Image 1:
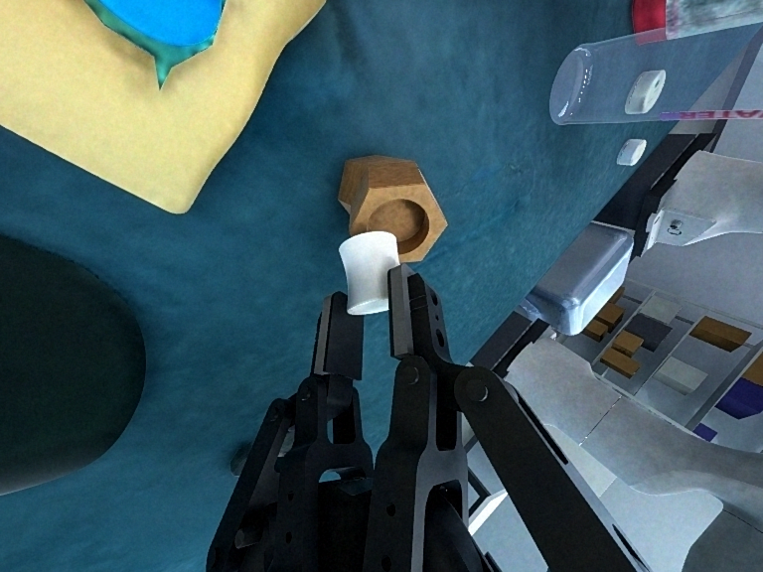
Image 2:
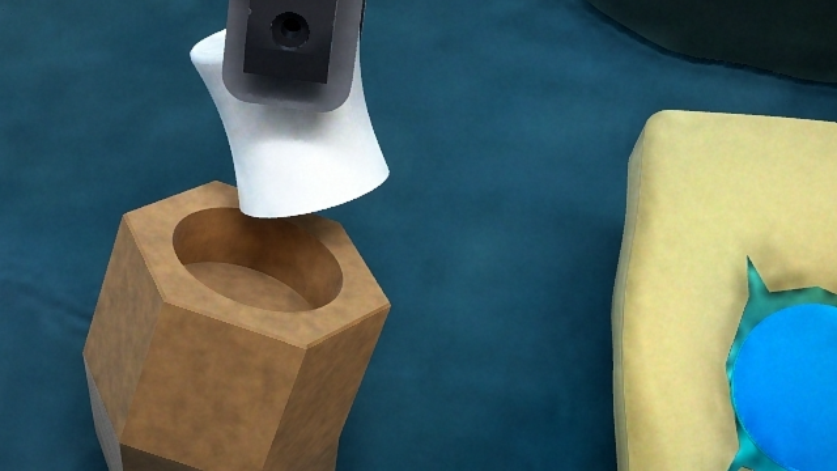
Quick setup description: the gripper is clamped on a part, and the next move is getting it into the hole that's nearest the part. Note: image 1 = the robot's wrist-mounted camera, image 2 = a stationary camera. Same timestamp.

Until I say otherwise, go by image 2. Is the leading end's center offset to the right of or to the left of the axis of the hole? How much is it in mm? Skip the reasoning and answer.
Right, 5.4 mm
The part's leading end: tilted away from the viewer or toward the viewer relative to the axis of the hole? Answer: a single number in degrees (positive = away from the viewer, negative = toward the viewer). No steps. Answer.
-10
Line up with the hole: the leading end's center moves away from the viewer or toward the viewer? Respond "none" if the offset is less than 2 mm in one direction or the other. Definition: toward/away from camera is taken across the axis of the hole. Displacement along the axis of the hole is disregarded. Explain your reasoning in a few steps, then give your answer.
Image 2: leading end at (314, 188), hole at (258, 257)
Image 1: leading end at (367, 246), hole at (398, 229)
Let g be the gap along the axis, d the offset away from image 2's camera, and s the offset to the right in image 2
s ≈ 5.4 mm
In image 2 it looks 15.4 mm out along the axis: 0.85 g + 0.53 d - 0.01 s = 15.4
In image 1 it looks -16.1 mm across the axis (right is positive): -0.93 d - 0.36 s = -16.1
Solving: g = 8.7 mm, d = 15.2 mm
So: Toward
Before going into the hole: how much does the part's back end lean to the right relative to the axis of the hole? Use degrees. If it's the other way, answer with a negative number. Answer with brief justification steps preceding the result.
Leading end at (314, 188)
10 mm back along its center line: (301, 138)
If it were straight, that would be at (330, 143)
The difference has a component of 29.3 px to the left
At about 5.48 px/mm, that's 29.3 / 5.48 = 5.3 mm
Its back end leans asin(5.3 / 10) = 32° that way, so its leading end points to the right
So: -32
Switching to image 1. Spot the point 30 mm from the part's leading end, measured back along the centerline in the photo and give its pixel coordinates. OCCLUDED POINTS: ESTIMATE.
(380, 305)
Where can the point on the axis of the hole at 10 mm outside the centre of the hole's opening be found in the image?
(400, 239)
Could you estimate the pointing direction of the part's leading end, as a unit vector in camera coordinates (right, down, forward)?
[-0.21, -0.95, 0.25]
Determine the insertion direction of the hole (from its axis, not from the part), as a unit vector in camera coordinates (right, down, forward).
[-0.05, -0.68, 0.74]
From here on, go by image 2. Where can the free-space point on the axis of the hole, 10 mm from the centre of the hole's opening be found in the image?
(274, 212)
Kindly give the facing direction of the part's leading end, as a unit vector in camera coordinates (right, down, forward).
[0.22, 0.92, 0.31]
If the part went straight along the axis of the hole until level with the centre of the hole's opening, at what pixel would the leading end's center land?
(300, 227)
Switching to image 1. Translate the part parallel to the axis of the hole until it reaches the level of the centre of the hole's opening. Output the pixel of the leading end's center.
(367, 236)
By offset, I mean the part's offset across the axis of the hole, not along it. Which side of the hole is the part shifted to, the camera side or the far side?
The far side, 2.2 mm.
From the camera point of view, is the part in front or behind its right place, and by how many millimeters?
Behind, 2.2 mm
